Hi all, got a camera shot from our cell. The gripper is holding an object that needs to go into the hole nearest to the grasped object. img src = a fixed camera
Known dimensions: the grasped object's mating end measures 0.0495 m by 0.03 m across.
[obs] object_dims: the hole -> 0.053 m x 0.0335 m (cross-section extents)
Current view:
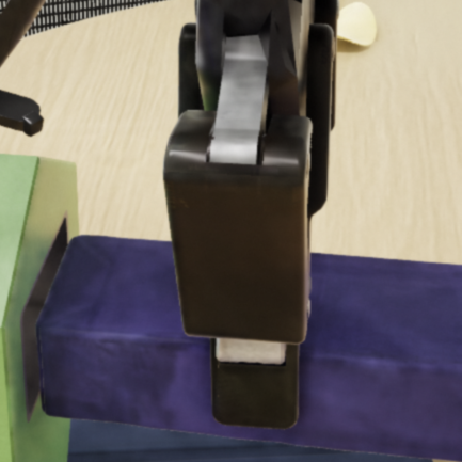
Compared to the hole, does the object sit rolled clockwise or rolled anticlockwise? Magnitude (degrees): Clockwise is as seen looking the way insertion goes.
0°
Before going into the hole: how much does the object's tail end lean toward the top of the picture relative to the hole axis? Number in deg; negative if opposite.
0
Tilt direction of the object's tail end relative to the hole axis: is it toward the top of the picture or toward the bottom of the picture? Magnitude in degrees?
0°
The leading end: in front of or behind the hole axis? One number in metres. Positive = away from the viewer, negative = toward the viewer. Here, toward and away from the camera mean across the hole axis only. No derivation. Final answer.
-0.0010
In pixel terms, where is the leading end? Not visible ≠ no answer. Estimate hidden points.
(54, 320)
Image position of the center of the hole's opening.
(48, 310)
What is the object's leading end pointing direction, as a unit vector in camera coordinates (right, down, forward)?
[-0.98, -0.07, 0.18]
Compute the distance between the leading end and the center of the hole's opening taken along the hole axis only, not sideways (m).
0.0021
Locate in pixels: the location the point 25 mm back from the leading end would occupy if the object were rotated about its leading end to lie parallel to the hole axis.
(141, 328)
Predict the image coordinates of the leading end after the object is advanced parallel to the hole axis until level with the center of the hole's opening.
(46, 319)
